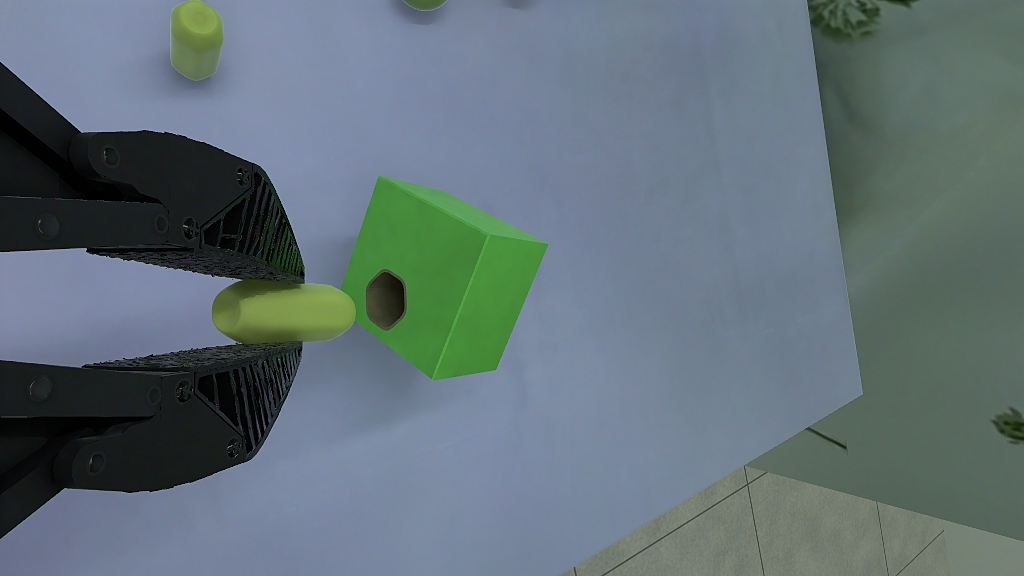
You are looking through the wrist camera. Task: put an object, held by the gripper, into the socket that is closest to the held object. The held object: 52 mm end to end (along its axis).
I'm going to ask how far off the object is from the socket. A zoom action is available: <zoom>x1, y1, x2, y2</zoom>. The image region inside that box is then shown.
<zoom>110, 180, 440, 510</zoom>
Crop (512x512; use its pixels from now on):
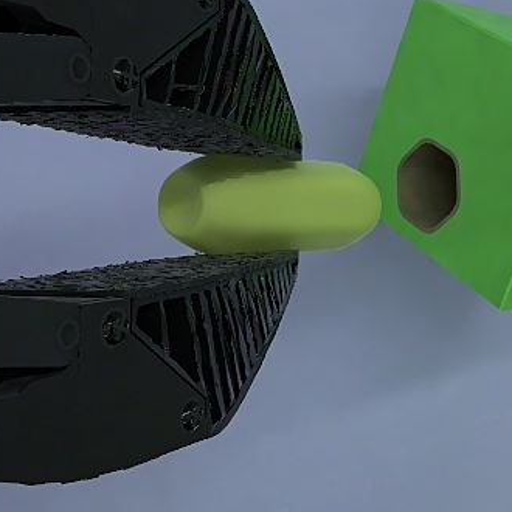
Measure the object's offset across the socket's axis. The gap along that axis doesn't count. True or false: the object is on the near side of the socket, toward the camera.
True
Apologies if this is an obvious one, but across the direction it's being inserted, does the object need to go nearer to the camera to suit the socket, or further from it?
further
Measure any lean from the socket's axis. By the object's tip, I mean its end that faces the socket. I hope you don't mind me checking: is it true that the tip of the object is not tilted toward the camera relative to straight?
Yes
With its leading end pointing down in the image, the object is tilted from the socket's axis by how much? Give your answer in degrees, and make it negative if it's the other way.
1
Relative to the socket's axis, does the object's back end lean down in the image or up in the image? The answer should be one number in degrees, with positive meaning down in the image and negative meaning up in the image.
-1
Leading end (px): (360, 206)
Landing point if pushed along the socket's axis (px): (435, 205)
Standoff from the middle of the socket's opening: 25.3 mm
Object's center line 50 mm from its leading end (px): (190, 203)
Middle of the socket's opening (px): (427, 185)
